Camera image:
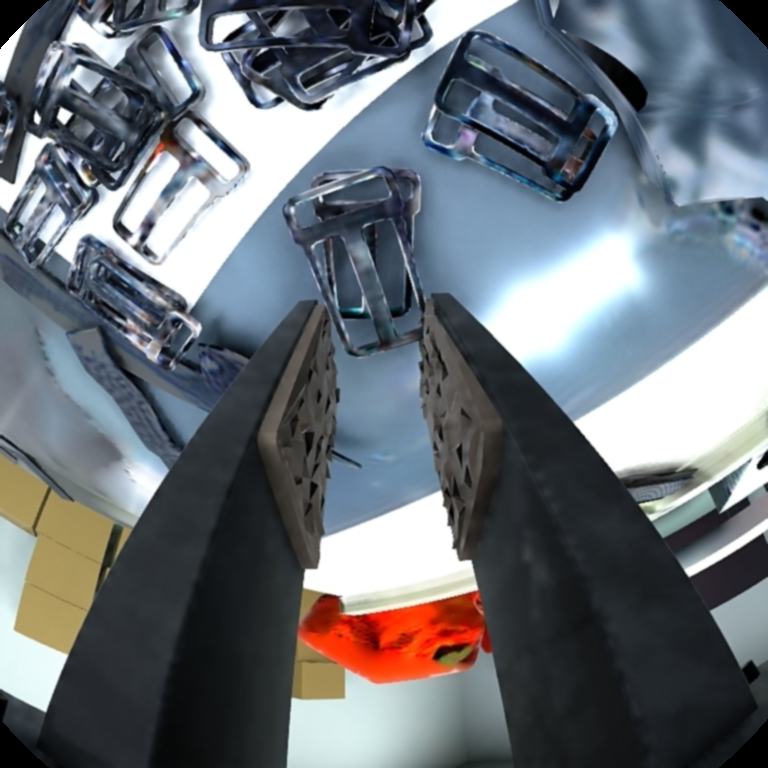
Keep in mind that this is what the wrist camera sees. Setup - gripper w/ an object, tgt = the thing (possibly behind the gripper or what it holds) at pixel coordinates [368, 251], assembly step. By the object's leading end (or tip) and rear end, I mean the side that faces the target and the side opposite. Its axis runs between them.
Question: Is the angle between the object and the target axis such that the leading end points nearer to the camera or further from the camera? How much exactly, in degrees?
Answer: 15° further
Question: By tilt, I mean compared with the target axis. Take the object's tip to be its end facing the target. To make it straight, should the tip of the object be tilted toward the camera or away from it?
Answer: The tip should be tilted 15° toward the camera.
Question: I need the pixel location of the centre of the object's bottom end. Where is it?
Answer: [364, 266]
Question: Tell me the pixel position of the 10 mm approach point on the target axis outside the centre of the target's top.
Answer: [368, 271]
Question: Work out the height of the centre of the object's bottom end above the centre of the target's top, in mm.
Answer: 7.2
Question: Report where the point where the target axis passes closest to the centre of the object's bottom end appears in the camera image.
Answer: [368, 265]
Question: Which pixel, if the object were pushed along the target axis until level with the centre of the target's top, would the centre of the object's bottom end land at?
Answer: [365, 252]
